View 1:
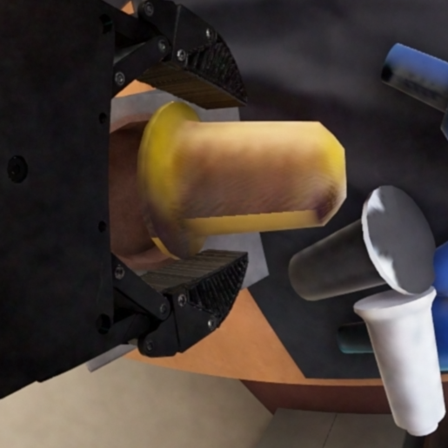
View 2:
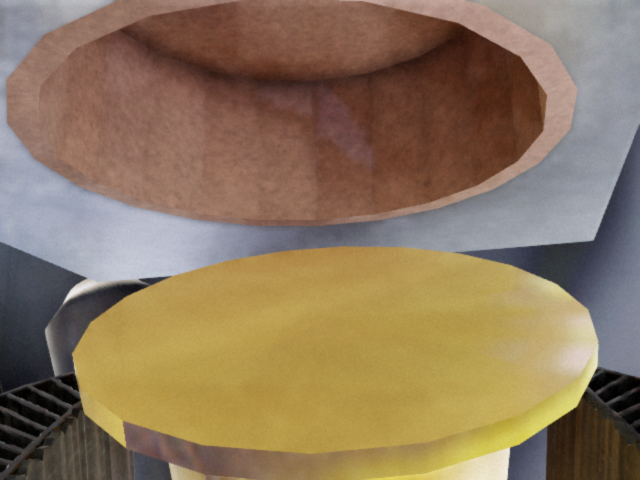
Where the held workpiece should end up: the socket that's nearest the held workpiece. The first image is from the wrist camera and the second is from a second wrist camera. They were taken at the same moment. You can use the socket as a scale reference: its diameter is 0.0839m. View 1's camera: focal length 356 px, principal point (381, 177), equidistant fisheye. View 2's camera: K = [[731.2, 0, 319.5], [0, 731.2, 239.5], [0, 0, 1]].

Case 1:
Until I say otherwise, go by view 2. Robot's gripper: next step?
Tilt the held workpiece's tail end 2.3 degrees left and 32.2 degrees towards the camera, pivoting on its leading end. Shift the held workpiece 5.9 mm left and 4.5 mm towards the camera. Then guide it straight in.
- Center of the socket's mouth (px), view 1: (150, 191)
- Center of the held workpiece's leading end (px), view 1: (179, 180)
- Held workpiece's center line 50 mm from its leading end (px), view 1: (266, 176)
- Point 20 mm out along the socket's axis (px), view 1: (164, 191)
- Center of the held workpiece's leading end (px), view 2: (332, 316)
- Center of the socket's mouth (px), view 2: (294, 144)
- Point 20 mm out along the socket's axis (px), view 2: (296, 255)
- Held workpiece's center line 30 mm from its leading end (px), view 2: (340, 472)
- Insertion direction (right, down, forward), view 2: [-0.02, -0.96, 0.29]
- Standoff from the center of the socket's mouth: 29.6 mm
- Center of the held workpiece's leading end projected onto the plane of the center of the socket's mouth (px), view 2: (328, 154)
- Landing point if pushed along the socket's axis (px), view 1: (156, 182)
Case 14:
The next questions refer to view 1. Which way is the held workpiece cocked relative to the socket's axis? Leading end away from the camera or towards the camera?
Towards
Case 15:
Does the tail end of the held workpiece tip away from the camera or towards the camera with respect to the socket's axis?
Away
